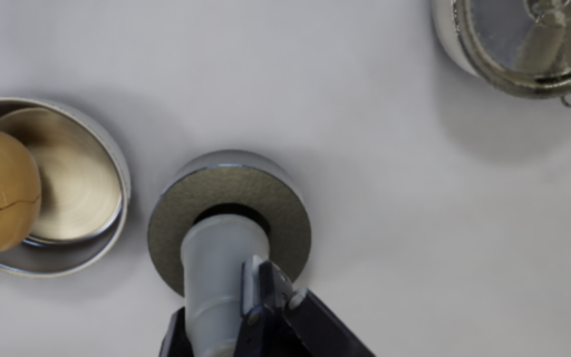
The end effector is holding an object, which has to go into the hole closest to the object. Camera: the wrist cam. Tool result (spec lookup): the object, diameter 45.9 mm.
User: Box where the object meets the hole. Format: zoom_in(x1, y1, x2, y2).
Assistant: zoom_in(100, 107, 350, 357)
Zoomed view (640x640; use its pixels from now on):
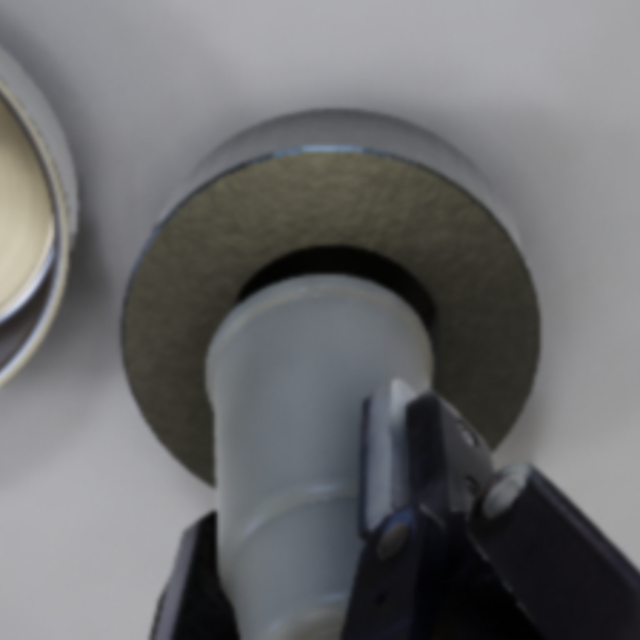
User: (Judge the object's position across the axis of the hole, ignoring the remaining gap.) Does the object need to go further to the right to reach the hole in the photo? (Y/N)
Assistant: Y
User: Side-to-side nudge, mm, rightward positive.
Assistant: 2.5 mm
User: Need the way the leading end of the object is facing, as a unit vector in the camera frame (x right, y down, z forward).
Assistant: [-0.17, -0.50, 0.85]
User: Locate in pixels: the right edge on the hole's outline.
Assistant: [442, 355]
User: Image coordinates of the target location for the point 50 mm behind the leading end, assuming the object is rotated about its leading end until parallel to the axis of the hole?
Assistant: [303, 510]
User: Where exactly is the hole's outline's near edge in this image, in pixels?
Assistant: [344, 245]
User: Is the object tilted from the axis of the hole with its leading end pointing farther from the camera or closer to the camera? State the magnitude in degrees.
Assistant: Closer, 11°
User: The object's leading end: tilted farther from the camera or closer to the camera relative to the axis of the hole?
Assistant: Closer
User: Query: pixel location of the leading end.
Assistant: [320, 362]
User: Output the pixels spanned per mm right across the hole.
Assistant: 4.7
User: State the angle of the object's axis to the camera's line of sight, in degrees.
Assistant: 40°
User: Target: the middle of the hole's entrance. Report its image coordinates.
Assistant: [334, 346]
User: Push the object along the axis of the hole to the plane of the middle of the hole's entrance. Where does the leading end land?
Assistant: [322, 346]
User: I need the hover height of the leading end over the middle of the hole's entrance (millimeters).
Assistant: 6.9 mm
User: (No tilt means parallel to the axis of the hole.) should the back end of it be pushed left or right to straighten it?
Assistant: left
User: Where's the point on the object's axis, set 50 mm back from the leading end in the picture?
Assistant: [335, 553]
